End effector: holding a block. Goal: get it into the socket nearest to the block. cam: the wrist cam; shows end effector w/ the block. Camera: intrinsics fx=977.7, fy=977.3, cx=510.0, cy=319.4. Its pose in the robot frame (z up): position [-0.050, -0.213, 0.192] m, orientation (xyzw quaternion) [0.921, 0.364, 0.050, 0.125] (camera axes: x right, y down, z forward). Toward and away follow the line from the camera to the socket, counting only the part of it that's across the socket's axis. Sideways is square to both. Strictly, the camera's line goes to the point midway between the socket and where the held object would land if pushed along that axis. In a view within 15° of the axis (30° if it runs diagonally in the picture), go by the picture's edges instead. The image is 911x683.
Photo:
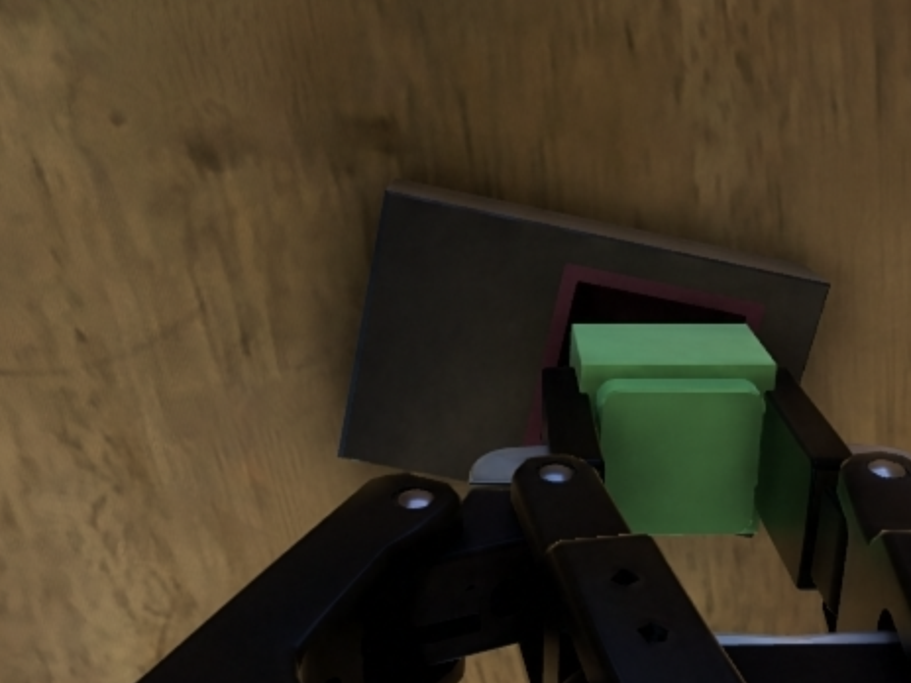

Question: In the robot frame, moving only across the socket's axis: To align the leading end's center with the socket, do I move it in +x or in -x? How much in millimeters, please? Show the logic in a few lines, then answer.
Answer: Move right ≈ -0.5 mm, along [0.41, 0.91, 0.00]
Move away from the camera ≈ -3.2 mm, along [0.91, -0.41, 0.00]
x: -0.5 × 0.41 + -3.2 × 0.91 = -3.1 mm
Final answer: -x, 3.1 mm

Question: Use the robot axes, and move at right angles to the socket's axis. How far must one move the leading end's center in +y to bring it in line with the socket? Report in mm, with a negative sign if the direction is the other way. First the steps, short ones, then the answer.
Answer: Move right ≈ -0.5 mm, along [0.41, 0.91, 0.00]
Move away from the camera ≈ -3.2 mm, along [0.91, -0.41, 0.00]
y: -0.5 × 0.91 + -3.2 × -0.41 = 0.9 mm
Final answer: 0.9

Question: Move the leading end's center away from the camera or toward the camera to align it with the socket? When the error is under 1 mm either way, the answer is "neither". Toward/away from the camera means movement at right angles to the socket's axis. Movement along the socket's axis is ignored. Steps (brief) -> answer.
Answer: Leading end at (653, 403), socket at (641, 379)
Gap along the axis ≈ 5.6 mm
Pushed straight in, it lands at (649, 393)
Its miss has a component of 16.1 px away from the camera
Scale that way ≈ 4.97 px/mm
Offset = 16.1 / 4.97 = 3.2 mm
Final answer: Toward

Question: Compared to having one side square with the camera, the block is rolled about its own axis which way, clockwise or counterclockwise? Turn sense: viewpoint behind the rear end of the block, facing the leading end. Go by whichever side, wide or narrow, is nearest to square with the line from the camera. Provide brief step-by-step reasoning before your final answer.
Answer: Across its leading end, its midline runs from (568, 403) to (739, 403)
Square to the camera, that would run from (574, 434) to (735, 372)
So it's rolled about 23° clockwise
Final answer: Clockwise

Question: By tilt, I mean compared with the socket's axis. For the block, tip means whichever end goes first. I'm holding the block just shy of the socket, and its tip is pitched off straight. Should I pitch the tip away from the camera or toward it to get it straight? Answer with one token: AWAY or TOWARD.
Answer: AWAY

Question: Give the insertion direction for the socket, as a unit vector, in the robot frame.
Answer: [0.00, 0.00, -1.00]

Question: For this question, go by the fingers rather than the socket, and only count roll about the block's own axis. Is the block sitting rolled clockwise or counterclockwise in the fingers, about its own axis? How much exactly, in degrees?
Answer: Clockwise, 1 degree

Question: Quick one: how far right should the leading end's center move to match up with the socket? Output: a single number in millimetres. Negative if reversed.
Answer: -0.5

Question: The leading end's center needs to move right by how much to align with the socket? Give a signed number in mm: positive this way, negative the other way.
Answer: -0.5

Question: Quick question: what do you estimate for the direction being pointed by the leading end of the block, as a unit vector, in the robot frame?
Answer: [-0.07, 0.03, -1.00]

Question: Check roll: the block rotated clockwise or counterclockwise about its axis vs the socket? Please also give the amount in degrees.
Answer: Counterclockwise, 11 degrees

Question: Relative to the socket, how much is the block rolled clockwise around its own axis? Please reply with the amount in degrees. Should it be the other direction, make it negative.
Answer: -11
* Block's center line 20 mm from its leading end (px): (674, 453)
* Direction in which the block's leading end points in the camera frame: [-0.03, -0.33, 0.94]
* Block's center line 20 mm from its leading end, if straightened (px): (671, 445)
